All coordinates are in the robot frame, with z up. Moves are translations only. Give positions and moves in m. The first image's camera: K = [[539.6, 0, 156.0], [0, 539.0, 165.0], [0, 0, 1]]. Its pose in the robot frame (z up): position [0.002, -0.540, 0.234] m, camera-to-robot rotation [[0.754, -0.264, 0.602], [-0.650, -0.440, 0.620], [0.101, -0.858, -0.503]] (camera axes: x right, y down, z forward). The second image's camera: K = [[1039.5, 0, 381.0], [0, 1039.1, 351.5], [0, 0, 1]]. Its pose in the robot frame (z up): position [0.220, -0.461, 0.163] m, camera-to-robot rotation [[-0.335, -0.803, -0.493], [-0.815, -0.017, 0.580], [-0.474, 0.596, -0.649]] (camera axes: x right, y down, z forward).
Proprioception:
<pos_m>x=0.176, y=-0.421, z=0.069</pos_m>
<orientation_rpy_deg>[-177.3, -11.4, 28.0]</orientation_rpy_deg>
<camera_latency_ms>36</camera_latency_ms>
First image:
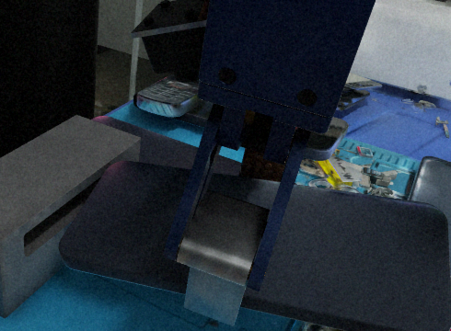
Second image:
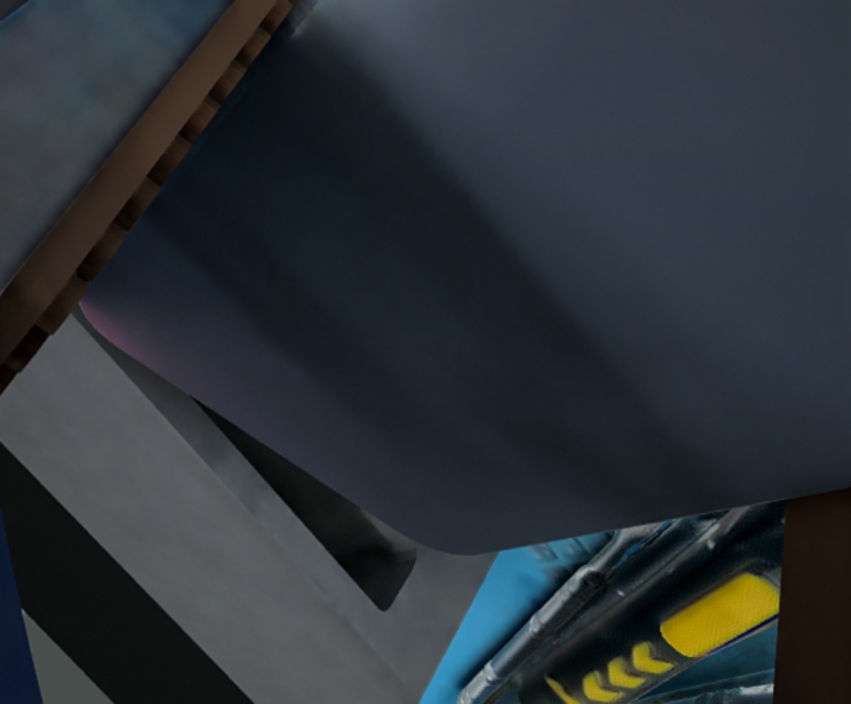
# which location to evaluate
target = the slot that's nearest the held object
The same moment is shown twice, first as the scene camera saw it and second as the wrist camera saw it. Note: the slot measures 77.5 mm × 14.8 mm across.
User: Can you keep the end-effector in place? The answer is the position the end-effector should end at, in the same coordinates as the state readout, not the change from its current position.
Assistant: x=0.176, y=-0.421, z=0.069
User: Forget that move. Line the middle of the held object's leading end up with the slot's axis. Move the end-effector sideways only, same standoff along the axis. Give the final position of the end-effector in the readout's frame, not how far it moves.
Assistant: x=0.175, y=-0.421, z=0.066
